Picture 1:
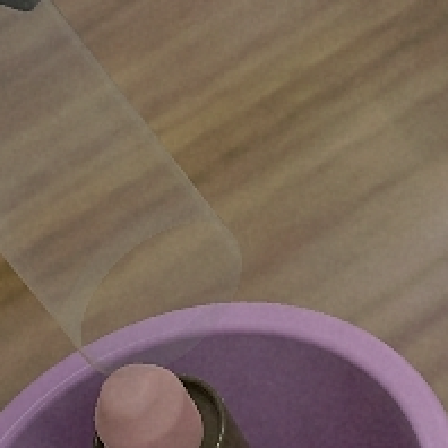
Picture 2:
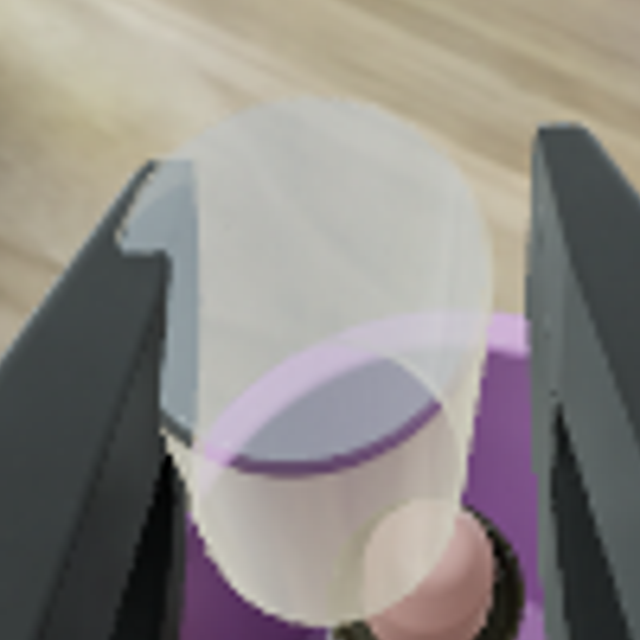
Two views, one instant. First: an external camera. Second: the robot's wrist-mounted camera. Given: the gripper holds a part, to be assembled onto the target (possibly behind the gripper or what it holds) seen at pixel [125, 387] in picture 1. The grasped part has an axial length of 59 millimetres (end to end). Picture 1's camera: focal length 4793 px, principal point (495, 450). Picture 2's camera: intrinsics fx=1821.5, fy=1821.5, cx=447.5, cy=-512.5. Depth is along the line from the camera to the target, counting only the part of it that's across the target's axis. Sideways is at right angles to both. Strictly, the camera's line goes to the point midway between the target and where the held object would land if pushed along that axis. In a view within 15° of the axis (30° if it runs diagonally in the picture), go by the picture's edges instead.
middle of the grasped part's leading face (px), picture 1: (160, 298)
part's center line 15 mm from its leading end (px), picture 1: (87, 207)
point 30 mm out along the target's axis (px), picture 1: (19, 226)
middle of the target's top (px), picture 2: (430, 544)
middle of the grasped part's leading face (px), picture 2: (330, 479)
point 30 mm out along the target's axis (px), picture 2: (451, 364)
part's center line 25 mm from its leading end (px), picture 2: (326, 409)
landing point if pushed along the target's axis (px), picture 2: (329, 515)
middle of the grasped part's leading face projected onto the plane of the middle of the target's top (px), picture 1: (182, 333)

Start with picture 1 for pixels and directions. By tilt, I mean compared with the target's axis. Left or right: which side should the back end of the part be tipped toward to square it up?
Right

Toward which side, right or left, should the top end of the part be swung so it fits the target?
right

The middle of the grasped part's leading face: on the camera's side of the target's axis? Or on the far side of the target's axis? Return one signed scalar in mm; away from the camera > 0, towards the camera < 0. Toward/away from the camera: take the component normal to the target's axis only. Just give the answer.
2

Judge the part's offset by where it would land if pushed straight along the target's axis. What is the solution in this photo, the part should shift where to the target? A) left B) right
A

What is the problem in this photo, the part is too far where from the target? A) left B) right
B

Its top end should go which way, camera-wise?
Toward the camera.

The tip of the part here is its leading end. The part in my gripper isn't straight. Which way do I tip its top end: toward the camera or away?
Toward the camera.
